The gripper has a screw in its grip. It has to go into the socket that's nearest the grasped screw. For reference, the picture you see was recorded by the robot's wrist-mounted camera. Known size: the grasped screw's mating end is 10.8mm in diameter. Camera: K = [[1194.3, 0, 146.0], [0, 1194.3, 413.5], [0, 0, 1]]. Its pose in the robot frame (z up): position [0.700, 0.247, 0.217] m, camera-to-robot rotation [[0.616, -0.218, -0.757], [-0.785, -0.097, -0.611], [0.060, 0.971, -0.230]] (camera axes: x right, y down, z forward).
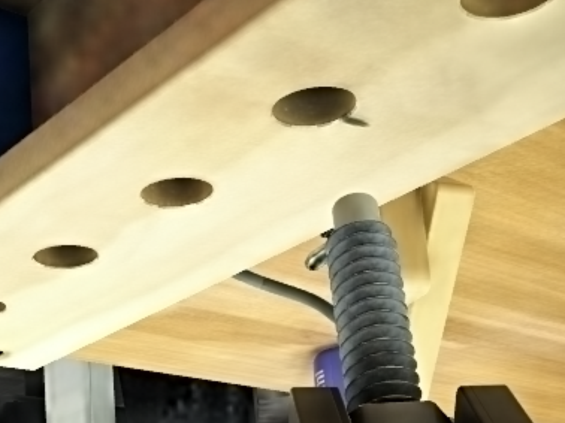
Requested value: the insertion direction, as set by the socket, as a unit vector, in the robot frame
[0.00, 0.00, -1.00]
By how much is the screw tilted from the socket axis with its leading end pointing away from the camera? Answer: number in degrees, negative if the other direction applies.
16
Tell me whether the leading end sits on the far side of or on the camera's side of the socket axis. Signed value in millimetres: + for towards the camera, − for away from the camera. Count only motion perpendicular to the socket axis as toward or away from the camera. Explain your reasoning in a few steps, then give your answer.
Leading end at [354, 205], socket at [314, 108]
Gap along the axis ≈ 22.1 mm
Pushed straight in, it lands at [340, 80]
Its miss has a component of 23.8 px towards the camera
Scale that way ≈ 2.82 px/mm
Offset = 23.8 / 2.82 = 8.4 mm
So: 8.4
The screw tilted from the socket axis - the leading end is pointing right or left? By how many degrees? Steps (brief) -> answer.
Leading end at [354, 205]
30 mm back along its center line: [378, 365]
If it were straight, that would be at [373, 386]
The difference has a component of 6.2 px right
At about 6.74 px/mm, that's 6.2 / 6.74 = 0.9 mm
Its rear end leans asin(0.9 / 30) = 2° that way, so its leading end points left
So: 2 deg left
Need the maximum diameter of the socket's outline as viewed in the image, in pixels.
85
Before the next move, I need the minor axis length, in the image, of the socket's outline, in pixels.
39
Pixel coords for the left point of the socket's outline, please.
[272, 114]
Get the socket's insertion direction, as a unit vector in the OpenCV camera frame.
[-0.06, -0.97, 0.23]
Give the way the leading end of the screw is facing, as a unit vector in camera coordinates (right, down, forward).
[-0.03, -0.87, 0.49]
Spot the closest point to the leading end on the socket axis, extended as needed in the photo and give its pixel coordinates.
[326, 228]
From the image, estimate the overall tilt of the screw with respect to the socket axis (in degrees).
16
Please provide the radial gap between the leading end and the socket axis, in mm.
9.7
